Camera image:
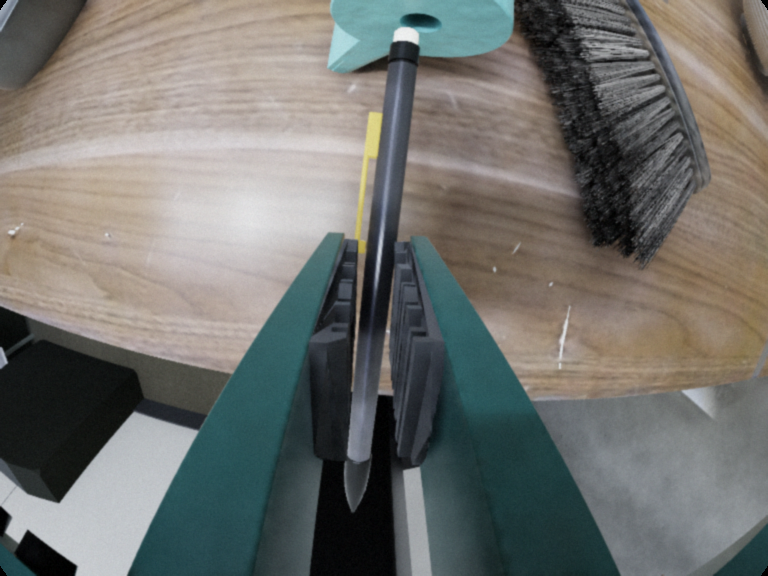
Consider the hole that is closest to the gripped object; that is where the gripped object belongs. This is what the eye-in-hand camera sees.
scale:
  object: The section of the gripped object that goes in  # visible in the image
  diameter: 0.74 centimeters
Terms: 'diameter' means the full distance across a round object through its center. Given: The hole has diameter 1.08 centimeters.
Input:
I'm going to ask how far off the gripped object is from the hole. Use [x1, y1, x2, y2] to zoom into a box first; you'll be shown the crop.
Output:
[340, 0, 480, 140]
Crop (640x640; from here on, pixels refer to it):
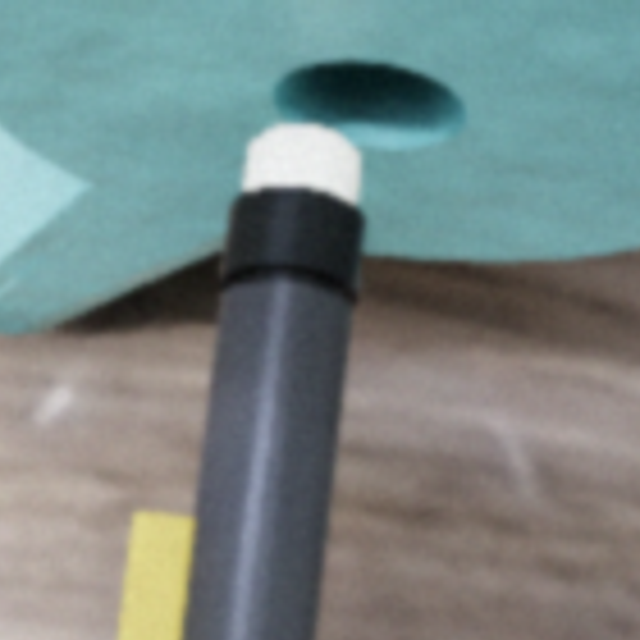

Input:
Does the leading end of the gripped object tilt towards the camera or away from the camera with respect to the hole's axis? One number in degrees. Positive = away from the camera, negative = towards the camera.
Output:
3

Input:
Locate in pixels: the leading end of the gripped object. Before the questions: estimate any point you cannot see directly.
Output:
[306, 144]

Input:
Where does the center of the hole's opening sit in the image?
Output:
[369, 107]

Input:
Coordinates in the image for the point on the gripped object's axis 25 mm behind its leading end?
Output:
[257, 544]

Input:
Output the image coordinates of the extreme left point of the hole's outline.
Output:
[271, 95]

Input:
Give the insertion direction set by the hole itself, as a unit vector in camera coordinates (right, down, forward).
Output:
[0.12, -0.95, -0.30]

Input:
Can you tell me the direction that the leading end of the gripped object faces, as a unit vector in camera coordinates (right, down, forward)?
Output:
[0.11, -0.96, -0.25]

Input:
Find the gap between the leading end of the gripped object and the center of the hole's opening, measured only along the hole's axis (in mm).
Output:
3.0 mm

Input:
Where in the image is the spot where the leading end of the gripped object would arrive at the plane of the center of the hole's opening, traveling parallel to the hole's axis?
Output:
[312, 101]

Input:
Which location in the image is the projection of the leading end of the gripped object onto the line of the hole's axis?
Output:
[364, 150]
